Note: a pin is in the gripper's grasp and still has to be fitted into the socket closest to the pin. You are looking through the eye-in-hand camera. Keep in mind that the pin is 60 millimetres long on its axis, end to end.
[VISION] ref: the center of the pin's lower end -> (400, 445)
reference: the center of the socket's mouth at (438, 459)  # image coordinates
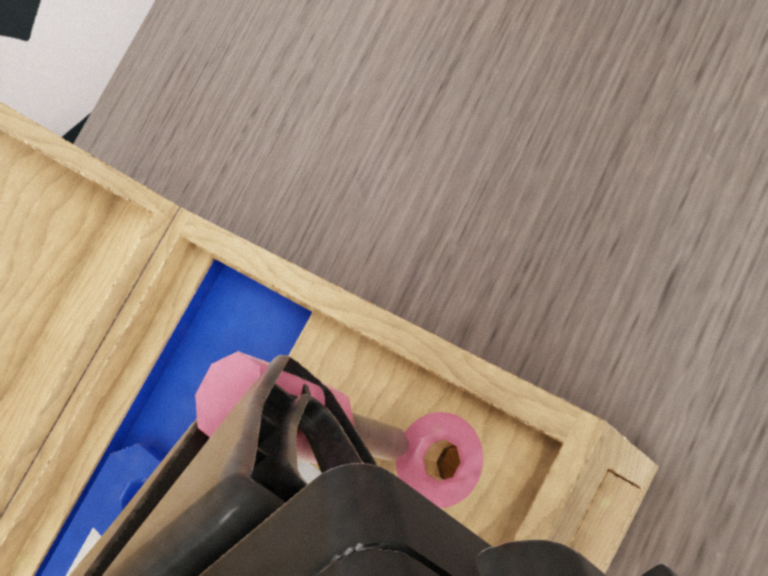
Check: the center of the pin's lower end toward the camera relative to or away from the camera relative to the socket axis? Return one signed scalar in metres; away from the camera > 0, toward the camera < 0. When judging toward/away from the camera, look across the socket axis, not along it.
+0.0098
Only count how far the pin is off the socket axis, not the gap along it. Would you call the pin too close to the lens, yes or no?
No
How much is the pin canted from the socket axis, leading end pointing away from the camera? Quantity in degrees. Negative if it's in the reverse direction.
-3.9
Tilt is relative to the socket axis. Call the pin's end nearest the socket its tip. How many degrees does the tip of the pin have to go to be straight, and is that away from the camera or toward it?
3.9°, away from the camera
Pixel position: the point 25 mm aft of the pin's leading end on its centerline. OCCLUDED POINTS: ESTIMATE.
(341, 428)
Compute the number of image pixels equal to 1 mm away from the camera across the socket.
4.0
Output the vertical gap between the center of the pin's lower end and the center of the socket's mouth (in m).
0.0014
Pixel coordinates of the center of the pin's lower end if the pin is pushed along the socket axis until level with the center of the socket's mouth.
(402, 446)
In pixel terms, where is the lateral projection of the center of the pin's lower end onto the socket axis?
(435, 458)
